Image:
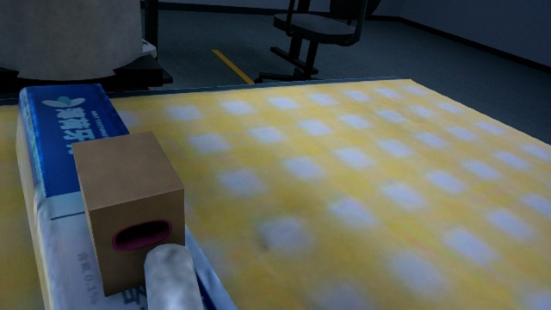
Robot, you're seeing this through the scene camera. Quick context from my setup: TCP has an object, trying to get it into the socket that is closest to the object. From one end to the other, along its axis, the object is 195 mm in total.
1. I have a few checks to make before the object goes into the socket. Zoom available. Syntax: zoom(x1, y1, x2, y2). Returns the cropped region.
zoom(70, 150, 230, 310)
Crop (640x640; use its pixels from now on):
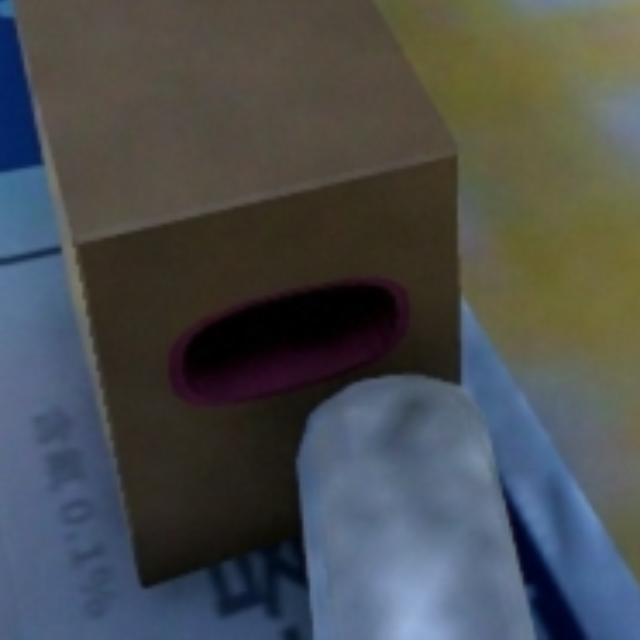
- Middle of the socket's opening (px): (294, 341)
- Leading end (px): (385, 383)
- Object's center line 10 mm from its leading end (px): (400, 492)
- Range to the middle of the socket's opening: 12.4 cm
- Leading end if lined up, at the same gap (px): (300, 357)
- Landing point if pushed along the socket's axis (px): (378, 367)
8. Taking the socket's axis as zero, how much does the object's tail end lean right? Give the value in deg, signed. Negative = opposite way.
-12.3
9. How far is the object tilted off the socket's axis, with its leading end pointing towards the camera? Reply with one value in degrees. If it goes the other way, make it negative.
4.8
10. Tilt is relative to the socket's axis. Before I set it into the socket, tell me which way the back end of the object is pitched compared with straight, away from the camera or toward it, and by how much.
Away from the camera by 4.8°
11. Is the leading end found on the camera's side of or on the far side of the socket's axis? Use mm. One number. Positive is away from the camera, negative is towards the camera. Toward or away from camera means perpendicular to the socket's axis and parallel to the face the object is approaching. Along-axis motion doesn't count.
6.6
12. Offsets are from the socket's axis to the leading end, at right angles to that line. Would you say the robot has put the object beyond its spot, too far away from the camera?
Yes
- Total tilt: 13.2°
